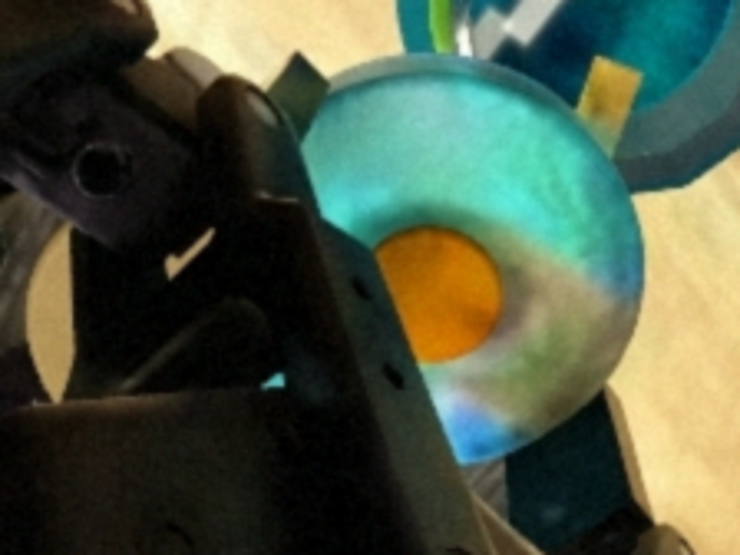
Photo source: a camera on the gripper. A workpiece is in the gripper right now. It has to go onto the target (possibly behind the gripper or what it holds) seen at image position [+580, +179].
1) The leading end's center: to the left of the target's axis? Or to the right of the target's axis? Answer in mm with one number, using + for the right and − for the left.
-27

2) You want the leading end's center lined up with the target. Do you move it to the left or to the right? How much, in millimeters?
27 mm right

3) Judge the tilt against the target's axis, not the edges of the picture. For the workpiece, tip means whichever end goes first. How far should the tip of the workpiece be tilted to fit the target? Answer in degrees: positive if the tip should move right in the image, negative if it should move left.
+4.9°

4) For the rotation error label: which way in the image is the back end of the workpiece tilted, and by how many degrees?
Right, 4.9°

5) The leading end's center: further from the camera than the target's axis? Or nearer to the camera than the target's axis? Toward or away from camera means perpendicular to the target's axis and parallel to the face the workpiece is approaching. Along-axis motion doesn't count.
further

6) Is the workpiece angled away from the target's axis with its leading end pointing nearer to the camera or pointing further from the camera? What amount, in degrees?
3.0 degrees further
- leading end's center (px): (428, 251)
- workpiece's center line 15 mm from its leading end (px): (430, 287)
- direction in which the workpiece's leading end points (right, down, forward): [0.04, -0.40, 0.91]
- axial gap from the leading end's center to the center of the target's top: 17 mm
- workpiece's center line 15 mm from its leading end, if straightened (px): (422, 292)
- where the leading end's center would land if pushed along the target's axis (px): (435, 211)
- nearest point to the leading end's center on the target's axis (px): (589, 215)
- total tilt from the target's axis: 5.7 degrees
